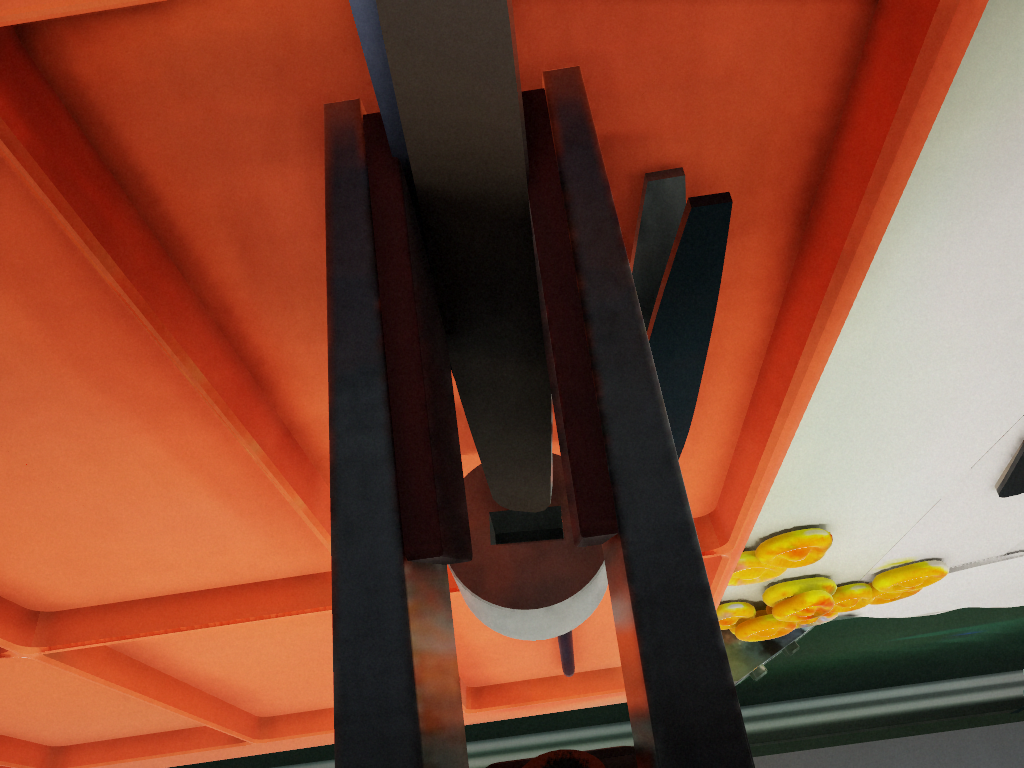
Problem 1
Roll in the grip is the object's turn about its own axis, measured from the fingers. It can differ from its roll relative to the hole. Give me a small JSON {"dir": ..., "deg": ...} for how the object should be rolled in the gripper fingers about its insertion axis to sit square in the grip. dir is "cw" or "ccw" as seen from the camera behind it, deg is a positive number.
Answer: {"dir": "ccw", "deg": 14}
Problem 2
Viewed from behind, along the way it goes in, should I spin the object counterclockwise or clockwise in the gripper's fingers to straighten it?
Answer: counterclockwise
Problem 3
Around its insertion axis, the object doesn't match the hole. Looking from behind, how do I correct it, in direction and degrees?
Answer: Counter-clockwise by 11°
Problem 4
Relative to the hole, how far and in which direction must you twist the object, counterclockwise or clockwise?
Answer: Twist it 11° counterclockwise.
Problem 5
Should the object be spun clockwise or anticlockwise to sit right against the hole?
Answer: anticlockwise
